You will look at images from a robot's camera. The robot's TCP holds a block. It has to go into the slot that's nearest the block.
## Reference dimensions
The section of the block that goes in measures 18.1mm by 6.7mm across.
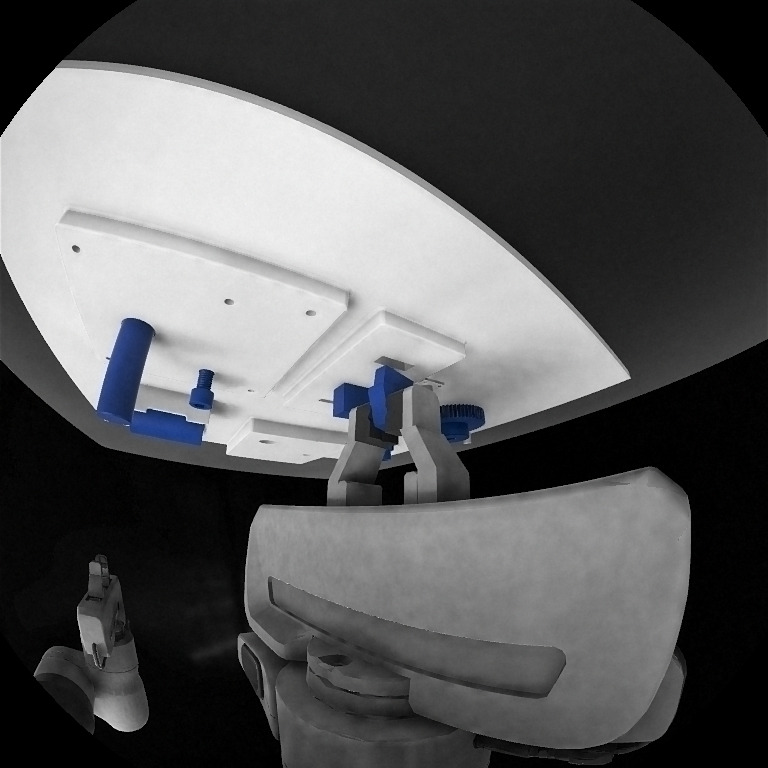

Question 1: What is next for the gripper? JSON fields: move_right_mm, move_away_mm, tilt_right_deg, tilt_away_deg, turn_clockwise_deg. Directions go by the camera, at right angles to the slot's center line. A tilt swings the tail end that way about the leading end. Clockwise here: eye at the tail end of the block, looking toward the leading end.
{"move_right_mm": 0.0, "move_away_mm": 3.6, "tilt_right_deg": 7, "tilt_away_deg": 8, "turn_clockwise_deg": -7}
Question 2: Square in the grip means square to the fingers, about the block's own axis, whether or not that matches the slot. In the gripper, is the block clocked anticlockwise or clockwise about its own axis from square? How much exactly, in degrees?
anticlockwise, 2 degrees
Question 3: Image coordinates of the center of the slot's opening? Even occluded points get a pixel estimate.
(394, 364)
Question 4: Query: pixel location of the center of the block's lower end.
(395, 375)
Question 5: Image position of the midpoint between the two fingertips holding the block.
(392, 397)
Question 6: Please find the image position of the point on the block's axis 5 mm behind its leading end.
(394, 385)
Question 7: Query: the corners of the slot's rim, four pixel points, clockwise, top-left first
(373, 362), (382, 356), (415, 366), (405, 371)
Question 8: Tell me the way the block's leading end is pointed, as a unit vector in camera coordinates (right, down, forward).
[0.10, -0.86, 0.49]
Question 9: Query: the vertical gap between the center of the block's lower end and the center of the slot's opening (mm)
8 mm
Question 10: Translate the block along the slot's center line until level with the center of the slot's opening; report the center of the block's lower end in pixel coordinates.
(394, 360)
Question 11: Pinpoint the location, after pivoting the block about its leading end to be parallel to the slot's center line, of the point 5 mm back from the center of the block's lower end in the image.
(395, 385)
